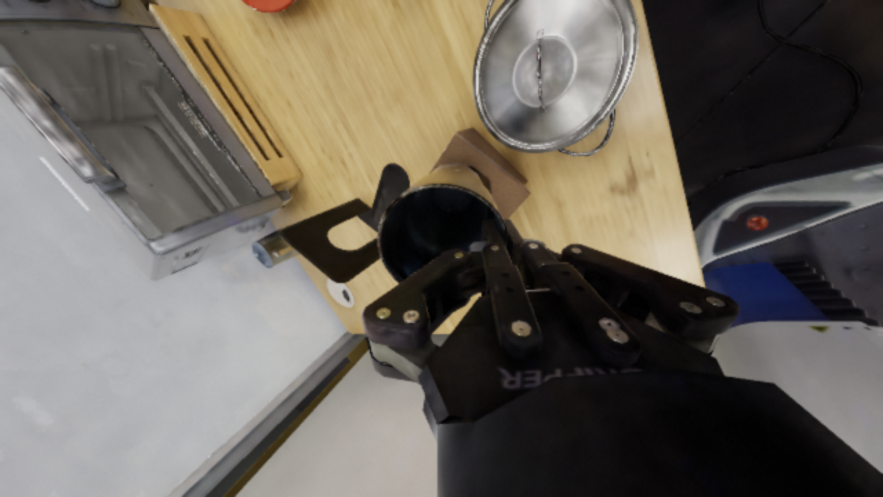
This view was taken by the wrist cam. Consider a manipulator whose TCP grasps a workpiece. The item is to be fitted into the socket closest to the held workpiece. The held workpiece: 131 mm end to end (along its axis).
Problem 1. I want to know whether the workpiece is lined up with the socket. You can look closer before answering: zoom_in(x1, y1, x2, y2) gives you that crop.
zoom_in(340, 120, 500, 280)
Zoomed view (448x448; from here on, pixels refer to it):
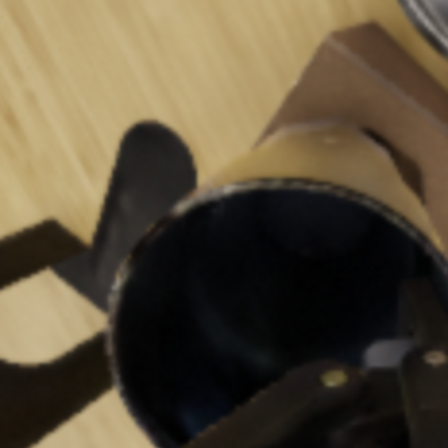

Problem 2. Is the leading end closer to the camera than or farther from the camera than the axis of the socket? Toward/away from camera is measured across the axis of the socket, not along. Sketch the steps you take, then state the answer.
Leading end at (322, 191), socket at (347, 211)
Gap along the axis ≈ 4.1 mm
Pushed straight in, it lands at (323, 188)
Its miss has a component of 19.5 px closer to the camera
Scale that way ≈ 2.63 px/mm
Offset = 19.5 / 2.63 = 7.4 mm
Final answer: Closer

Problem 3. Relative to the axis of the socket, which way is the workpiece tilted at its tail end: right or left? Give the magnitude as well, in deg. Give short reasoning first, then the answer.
Leading end at (322, 191)
50 mm back along its center line: (313, 236)
If it were straight, that would be at (314, 236)
The difference has a component of 1.6 px left
At about 3.26 px/mm, that's 1.6 / 3.26 = 0.5 mm
Its tail end leans asin(0.5 / 50) = 1° that way, so its leading end points right
Final answer: 1 degree left

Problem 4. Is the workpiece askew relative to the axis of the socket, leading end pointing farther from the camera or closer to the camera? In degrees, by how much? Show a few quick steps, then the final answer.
If it were straight, the workpiece would be seen about 16° from end-on
It's seen about 16° from end-on
Its tail end leans 16 - 16 = 0°
Final answer: 0 degrees

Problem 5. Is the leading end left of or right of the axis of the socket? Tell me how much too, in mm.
10.1 mm left
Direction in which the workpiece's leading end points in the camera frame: [0.10, -0.48, 0.87]
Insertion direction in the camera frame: [0.09, -0.48, 0.87]
